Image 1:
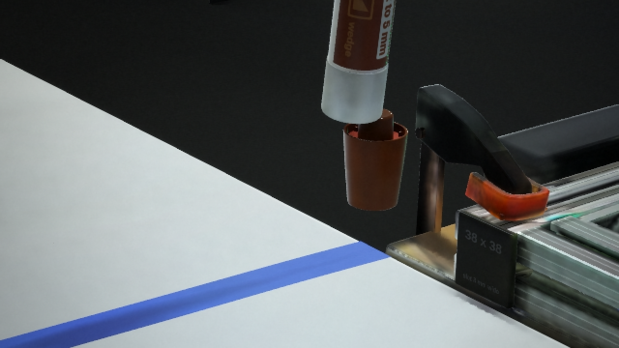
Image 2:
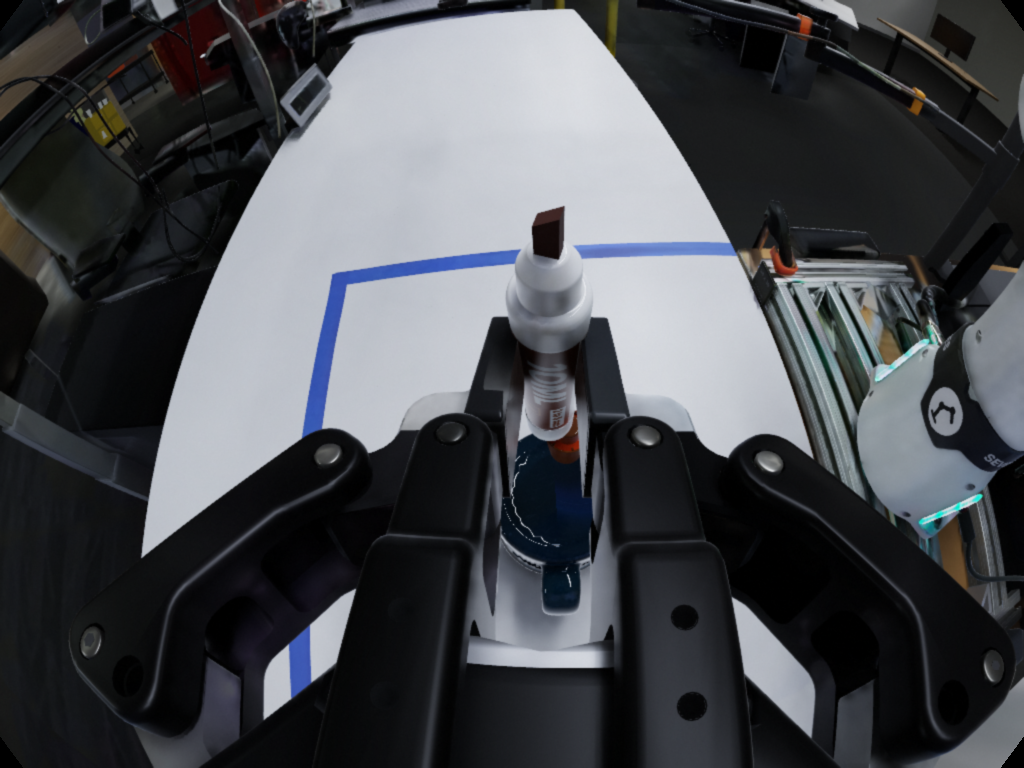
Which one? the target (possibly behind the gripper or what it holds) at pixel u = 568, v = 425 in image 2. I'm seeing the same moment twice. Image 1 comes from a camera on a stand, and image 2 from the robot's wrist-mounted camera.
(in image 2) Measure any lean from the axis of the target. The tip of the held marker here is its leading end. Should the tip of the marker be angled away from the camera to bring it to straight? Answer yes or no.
no

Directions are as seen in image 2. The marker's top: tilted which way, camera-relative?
Toward the camera.

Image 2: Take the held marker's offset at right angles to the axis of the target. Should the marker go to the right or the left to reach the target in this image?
The right

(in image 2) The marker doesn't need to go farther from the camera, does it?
No, it doesn't.

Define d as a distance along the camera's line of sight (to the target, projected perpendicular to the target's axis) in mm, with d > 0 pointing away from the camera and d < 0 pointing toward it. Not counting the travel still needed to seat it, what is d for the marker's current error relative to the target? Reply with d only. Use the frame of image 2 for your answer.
1.7

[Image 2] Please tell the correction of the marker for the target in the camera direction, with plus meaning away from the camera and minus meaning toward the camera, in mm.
-1.7 mm
